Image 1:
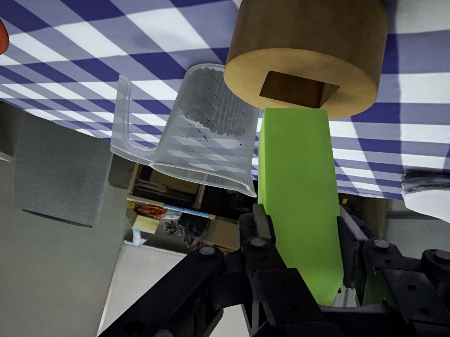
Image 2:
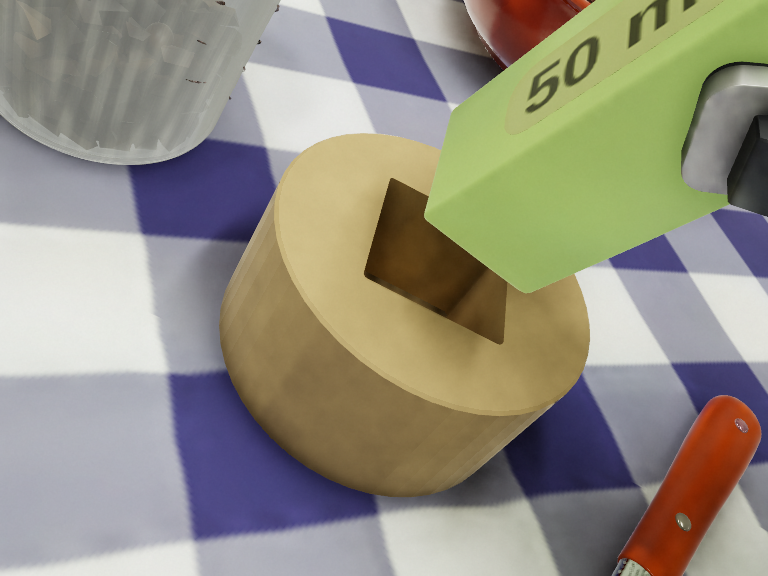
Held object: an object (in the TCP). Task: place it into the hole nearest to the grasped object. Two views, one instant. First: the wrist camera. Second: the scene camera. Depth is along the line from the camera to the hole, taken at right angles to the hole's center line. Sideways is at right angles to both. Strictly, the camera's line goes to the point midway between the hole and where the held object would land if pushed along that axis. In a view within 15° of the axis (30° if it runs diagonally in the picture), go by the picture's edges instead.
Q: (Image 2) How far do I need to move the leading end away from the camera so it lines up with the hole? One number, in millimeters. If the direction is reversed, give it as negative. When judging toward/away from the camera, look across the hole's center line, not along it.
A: 0.5
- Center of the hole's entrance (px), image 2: (443, 257)
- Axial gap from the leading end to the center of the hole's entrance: 17.8 mm
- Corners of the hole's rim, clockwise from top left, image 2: (390, 176), (511, 238), (503, 346), (361, 278)
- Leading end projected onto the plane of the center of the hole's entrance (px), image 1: (296, 91)
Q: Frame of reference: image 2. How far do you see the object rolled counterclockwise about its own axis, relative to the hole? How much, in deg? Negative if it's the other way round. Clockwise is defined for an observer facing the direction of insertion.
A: 3
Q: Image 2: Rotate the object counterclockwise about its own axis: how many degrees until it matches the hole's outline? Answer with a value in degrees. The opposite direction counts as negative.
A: -3
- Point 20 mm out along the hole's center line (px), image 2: (488, 199)
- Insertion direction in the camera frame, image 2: [-0.44, 0.60, 0.67]
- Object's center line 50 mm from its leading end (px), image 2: (685, 86)
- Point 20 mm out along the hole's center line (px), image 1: (289, 125)
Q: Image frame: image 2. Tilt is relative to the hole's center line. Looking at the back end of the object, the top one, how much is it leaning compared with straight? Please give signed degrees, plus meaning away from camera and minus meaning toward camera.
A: -6°
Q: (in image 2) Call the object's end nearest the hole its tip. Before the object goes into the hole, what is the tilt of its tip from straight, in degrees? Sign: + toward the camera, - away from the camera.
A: -6°
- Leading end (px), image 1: (290, 121)
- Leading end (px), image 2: (481, 205)
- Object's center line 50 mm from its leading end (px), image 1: (296, 209)
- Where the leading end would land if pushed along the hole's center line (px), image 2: (441, 257)
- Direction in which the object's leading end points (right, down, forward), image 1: [0.02, -0.91, 0.42]
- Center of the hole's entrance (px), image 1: (296, 91)
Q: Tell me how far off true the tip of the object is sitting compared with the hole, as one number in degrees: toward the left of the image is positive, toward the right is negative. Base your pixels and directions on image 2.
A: 18°
